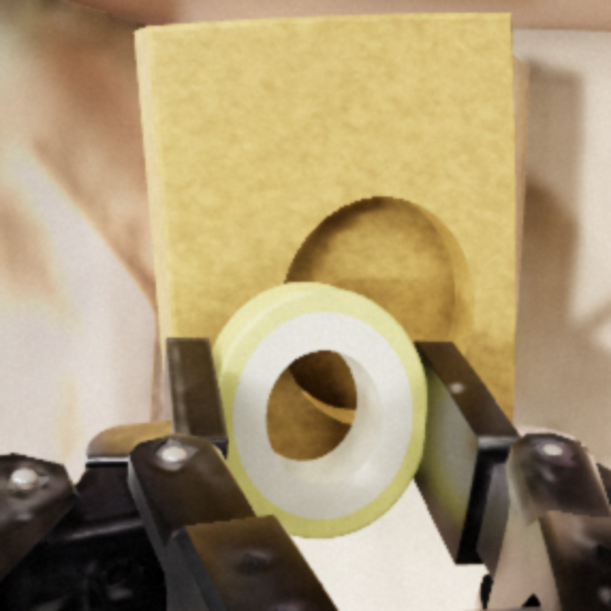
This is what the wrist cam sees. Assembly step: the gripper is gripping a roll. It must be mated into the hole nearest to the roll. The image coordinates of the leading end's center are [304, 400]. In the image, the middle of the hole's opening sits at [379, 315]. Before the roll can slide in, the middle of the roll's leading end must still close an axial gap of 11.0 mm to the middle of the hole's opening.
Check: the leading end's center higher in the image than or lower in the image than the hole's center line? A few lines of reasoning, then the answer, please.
Leading end at [304, 400], hole at [379, 315]
Gap along the axis ≈ 11.0 mm
Pushed straight in, it lands at [289, 380]
Its miss has a component of 63.1 px down in the image
Scale that way ≈ 5.23 px/mm
Offset = 63.1 / 5.23 = 12.1 mm
So: lower
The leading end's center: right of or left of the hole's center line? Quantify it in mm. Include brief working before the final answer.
Leading end at [304, 400], hole at [379, 315]
Gap along the axis ≈ 11.0 mm
Pushed straight in, it lands at [289, 380]
Its miss has a component of 87.5 px left
Scale that way ≈ 5.21 px/mm
Offset = 87.5 / 5.21 = 16.8 mm
So: left, 16.8 mm
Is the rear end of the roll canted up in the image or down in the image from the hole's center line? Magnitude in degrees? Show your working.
Leading end at [304, 400]
10 mm back along its center line: [315, 412]
If it were straight, that would be at [319, 419]
The difference has a component of 7.7 px up in the image
At about 5.73 px/mm, that's 7.7 / 5.73 = 1.3 mm
Its rear end leans asin(1.3 / 10) = 7° that way, so its leading end points down in the image
So: up, 7 deg
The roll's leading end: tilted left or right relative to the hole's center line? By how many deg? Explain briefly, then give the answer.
Leading end at [304, 400]
10 mm back along its center line: [315, 412]
If it were straight, that would be at [319, 419]
The difference has a component of 3.8 px left
At about 5.86 px/mm, that's 3.8 / 5.86 = 0.6 mm
Its rear end leans asin(0.6 / 10) = 3° that way, so its leading end points right
So: right, 3 deg
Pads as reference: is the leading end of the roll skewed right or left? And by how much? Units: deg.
left, 1 deg
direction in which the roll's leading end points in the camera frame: [-0.06, -0.19, 0.98]
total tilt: 9 deg
